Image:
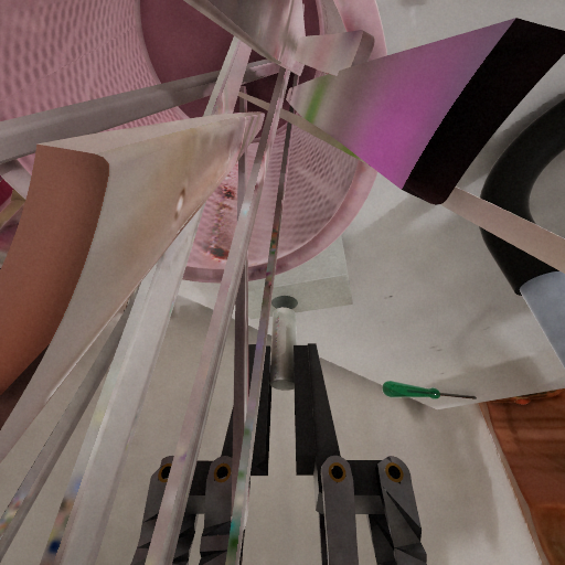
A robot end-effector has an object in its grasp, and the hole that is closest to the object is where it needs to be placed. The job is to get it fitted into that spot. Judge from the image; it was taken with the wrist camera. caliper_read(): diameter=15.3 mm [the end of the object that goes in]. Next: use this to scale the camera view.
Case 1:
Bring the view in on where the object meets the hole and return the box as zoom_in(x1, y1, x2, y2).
zoom_in(200, 280, 340, 420)
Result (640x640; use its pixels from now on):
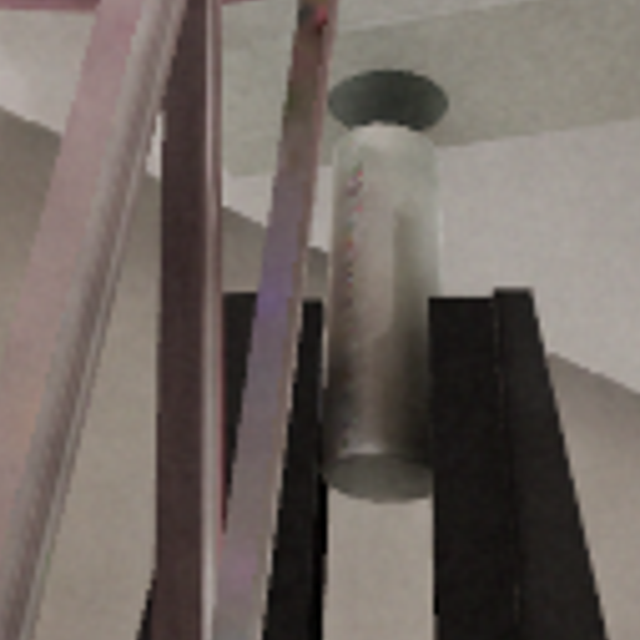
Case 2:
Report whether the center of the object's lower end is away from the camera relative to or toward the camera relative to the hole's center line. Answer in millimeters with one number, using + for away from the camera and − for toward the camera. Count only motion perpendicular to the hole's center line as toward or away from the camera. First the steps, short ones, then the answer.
Leading end at (385, 148), hole at (387, 104)
Gap along the axis ≈ 7.5 mm
Pushed straight in, it lands at (386, 103)
Its miss has a component of 0.7 px toward the camera
Scale that way ≈ 3.87 px/mm
Offset = 0.7 / 3.87 = 0.2 mm
Answer: -0.2
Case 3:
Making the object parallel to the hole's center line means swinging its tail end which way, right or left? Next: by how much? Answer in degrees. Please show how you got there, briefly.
Leading end at (385, 148)
30 mm back along its center line: (380, 344)
If it were straight, that would be at (383, 352)
The difference has a component of 2.9 px left
At about 8.02 px/mm, that's 2.9 / 8.02 = 0.4 mm
Its tail end leans asin(0.4 / 30) = 1° that way, so its leading end points right
Answer: right, 1°
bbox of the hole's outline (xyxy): [327, 69, 447, 135]
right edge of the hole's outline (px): (448, 104)
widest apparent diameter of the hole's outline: 120 px
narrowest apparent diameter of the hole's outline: 66 px
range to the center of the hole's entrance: 18.2 cm
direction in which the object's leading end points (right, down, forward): [0.03, -0.74, 0.67]
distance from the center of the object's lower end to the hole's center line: 0.3 mm
